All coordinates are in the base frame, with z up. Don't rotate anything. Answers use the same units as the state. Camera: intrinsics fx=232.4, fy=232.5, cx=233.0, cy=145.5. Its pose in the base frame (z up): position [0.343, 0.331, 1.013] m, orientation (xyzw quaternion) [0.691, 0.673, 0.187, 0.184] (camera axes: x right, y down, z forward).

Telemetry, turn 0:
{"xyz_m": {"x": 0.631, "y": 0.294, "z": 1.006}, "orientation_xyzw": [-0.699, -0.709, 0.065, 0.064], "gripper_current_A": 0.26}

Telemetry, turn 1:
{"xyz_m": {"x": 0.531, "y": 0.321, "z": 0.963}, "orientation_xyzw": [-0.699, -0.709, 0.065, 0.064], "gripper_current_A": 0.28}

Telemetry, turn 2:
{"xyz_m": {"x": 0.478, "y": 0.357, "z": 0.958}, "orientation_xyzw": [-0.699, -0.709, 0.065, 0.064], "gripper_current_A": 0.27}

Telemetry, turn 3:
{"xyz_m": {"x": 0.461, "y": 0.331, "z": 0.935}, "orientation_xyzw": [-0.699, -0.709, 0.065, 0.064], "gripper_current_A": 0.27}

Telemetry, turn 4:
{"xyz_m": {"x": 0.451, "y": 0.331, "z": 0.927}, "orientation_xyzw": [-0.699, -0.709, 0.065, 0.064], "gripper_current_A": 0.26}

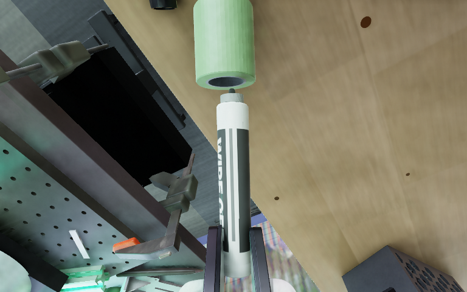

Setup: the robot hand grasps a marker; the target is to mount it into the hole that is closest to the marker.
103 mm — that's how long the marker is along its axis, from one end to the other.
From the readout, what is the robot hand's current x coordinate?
0.451 m
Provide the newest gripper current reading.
0.26 A
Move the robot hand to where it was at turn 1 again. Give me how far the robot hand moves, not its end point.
{"x": 0.080, "y": -0.010, "z": 0.036}
